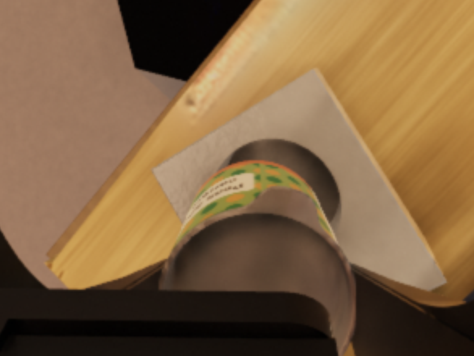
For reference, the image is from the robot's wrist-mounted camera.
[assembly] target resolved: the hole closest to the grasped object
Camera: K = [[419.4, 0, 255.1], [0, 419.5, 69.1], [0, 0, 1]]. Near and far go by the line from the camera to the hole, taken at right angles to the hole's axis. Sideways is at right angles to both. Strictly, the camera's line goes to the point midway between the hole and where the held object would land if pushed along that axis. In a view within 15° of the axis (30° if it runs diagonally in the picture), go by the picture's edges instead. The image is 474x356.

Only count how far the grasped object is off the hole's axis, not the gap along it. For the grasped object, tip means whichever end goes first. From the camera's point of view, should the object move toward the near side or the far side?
Toward the near side.

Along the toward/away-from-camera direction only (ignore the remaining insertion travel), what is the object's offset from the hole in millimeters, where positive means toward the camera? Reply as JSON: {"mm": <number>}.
{"mm": -7}

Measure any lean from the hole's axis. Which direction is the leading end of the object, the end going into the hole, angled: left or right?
left

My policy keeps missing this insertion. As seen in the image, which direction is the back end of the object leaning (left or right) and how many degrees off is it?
Right, 11.5 degrees

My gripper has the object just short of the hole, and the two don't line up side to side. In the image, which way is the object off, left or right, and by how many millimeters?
Left, 4 mm

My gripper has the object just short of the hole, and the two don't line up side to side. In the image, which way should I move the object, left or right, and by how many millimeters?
Right, 4 mm

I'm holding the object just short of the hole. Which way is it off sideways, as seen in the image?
Left.
